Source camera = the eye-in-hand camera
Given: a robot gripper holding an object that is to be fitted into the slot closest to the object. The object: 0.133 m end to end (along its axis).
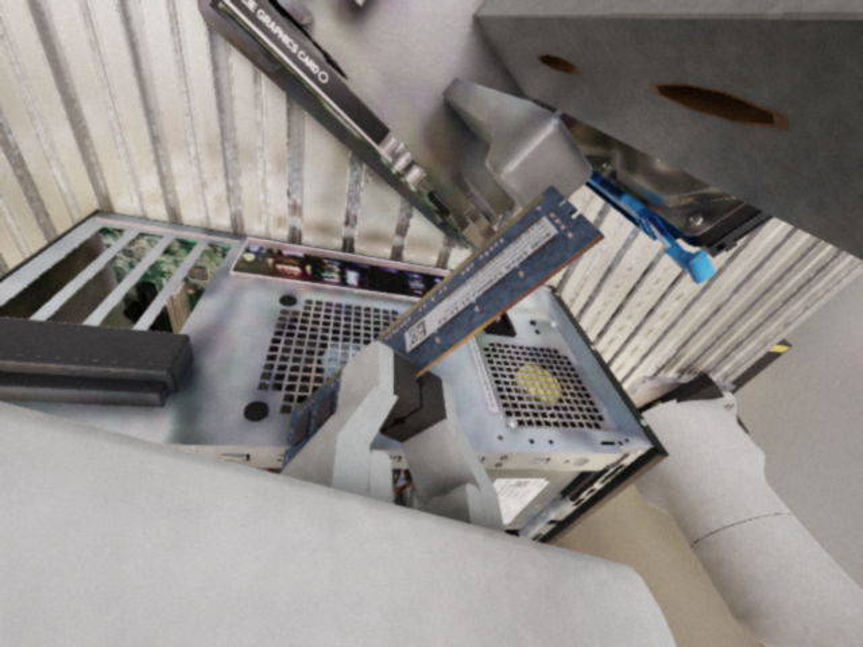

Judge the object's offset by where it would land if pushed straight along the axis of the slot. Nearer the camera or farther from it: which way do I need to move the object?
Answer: Nearer the camera.

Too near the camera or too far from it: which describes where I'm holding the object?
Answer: Too far from it.

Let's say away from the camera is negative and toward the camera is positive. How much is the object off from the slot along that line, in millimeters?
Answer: -2 mm
